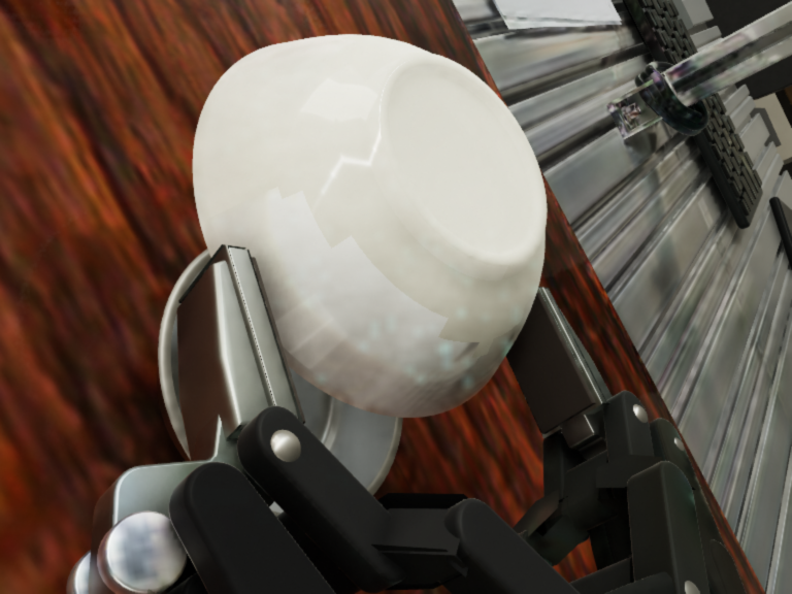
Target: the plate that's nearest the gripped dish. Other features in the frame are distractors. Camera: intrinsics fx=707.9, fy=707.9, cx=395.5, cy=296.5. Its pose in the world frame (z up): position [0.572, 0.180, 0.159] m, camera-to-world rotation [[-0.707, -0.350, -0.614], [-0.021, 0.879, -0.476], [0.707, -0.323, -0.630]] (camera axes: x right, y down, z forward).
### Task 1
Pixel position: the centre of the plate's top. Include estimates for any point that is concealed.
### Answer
(299, 371)

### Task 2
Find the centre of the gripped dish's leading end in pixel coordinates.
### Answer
(378, 219)

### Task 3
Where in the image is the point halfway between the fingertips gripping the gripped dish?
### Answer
(376, 244)

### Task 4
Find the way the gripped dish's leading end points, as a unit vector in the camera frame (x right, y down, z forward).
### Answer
[-0.64, 0.35, 0.69]

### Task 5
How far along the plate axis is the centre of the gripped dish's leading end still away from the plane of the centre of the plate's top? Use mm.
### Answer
28.9 mm

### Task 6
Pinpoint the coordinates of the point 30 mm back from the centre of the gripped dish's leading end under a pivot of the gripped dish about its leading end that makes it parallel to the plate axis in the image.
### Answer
(471, 166)

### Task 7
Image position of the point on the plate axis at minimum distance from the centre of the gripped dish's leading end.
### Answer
(378, 338)

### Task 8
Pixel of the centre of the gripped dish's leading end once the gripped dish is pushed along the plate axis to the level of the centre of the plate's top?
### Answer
(305, 260)

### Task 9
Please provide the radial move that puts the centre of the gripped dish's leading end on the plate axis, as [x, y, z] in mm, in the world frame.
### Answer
[-1.5, 32.2, 0.0]

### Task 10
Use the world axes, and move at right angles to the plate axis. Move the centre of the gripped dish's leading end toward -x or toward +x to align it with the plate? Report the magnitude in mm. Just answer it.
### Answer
-x, 1.5 mm

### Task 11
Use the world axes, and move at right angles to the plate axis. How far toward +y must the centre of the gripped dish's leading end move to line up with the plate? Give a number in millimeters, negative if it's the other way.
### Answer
32.2

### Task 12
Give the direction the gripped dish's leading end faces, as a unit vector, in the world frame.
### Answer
[-0.10, 0.00, -1.00]

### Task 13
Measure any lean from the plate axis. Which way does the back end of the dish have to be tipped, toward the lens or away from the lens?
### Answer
Away from the lens

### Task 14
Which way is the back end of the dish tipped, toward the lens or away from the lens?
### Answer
Toward the lens

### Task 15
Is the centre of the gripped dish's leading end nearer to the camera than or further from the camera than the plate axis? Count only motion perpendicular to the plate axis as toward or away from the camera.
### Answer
Further

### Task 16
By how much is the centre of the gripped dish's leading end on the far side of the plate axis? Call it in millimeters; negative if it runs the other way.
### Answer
19.8

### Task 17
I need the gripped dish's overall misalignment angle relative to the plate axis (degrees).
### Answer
5.5°

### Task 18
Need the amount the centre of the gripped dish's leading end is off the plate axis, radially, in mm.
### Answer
32.3 mm
